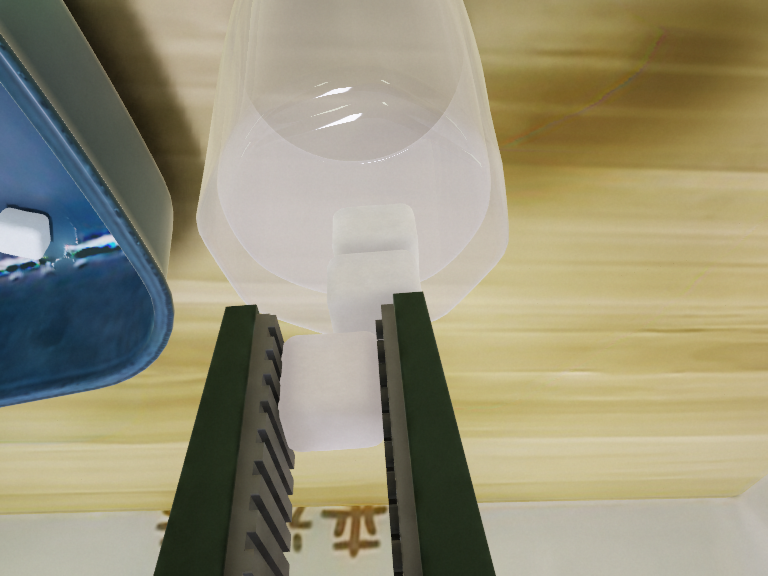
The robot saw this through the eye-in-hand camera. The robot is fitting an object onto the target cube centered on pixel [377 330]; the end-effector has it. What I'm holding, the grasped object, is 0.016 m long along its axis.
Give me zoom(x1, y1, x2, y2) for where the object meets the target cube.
zoom(170, 160, 520, 510)
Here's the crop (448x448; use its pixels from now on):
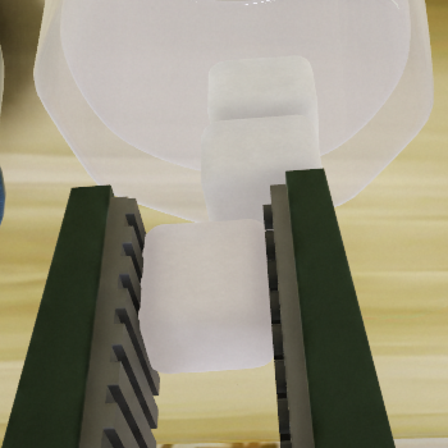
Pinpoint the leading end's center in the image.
(209, 241)
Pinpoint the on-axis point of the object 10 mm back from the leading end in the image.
(209, 308)
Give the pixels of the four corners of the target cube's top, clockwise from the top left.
(203, 184), (320, 175), (320, 247), (216, 255)
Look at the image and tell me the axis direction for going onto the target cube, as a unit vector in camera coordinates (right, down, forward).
[-0.06, -0.71, 0.70]
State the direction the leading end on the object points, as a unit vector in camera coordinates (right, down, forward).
[-0.07, -0.75, 0.66]
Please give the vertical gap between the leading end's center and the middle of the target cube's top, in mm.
2
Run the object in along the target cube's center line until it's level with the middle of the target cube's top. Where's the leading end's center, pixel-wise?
(209, 227)
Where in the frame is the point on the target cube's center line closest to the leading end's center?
(266, 232)
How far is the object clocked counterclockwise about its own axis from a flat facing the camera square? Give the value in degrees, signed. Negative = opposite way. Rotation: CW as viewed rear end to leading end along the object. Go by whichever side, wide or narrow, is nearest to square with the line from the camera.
4
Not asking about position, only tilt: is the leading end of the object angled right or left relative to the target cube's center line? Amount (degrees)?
1 degree left
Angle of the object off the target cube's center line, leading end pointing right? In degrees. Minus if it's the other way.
-1
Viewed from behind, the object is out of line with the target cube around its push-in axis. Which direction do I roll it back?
Counterclockwise
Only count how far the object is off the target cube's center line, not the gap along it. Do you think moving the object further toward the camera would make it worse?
No
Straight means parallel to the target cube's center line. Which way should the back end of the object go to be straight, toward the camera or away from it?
Toward the camera, by 3°.
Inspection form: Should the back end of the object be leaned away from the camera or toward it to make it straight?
The back end should be leaned 3° toward the camera.
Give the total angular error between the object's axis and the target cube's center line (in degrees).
3
